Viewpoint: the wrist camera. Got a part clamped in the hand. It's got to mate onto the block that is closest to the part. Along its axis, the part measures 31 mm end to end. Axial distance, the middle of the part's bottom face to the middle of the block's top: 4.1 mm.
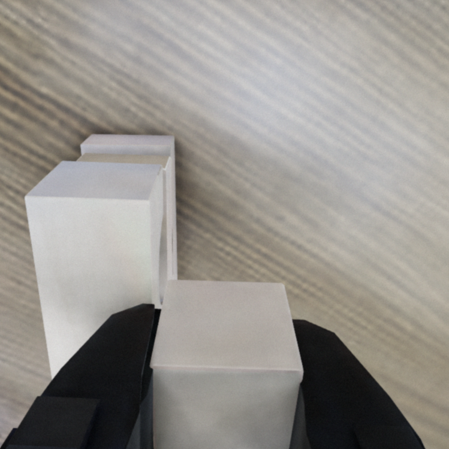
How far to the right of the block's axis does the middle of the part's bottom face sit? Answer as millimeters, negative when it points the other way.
34
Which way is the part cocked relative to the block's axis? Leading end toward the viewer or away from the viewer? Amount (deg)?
1 degree toward
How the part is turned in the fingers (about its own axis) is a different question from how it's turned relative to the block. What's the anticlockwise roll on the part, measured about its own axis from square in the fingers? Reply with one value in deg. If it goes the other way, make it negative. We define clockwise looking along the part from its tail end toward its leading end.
1
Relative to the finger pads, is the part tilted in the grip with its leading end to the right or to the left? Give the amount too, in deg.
0 degrees
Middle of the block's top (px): (96, 307)
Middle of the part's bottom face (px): (223, 327)
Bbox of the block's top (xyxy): [22, 195, 155, 396]
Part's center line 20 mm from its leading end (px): (224, 384)
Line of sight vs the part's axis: 38 degrees
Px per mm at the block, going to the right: 3.9
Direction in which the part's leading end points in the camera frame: [0.00, -0.43, 0.90]
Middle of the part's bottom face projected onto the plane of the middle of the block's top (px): (223, 317)
